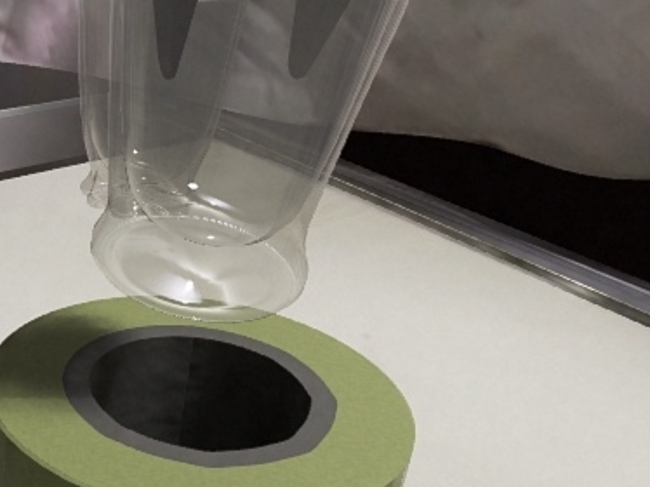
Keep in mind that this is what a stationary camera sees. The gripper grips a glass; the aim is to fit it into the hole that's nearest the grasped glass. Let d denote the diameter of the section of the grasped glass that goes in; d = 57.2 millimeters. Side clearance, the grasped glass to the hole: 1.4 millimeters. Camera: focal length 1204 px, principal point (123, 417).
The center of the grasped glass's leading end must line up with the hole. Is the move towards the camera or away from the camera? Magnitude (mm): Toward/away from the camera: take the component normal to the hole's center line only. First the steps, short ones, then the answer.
Leading end at (197, 266), hole at (200, 389)
Gap along the axis ≈ 30.9 mm
Pushed straight in, it lands at (182, 368)
Its miss has a component of 18.1 px away from the camera
Scale that way ≈ 1.8 px/mm
Offset = 18.1 / 1.8 = 10.1 mm
Answer: 10.1 mm towards
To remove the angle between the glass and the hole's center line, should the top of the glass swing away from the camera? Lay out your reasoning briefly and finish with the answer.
If it were straight, the glass would be seen about 66° from end-on
It's seen about 60° from end-on
Its top leans 66 - 60 = 6° towards the camera, so its leading end points away from the camera
Answer: yes
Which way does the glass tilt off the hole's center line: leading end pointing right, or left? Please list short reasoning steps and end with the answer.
Leading end at (197, 266)
50 mm back along its center line: (234, 84)
If it were straight, that would be at (225, 76)
The difference has a component of 11.0 px right
At about 4.2 px/mm, that's 11.0 / 4.2 = 2.6 mm
Its top leans asin(2.6 / 50) = 3° that way, so its leading end points left
Answer: left
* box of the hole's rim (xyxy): [87, 336, 311, 451]
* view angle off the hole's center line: 60 deg
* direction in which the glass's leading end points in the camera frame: [-0.14, 0.78, 0.60]
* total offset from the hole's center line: 11.5 mm
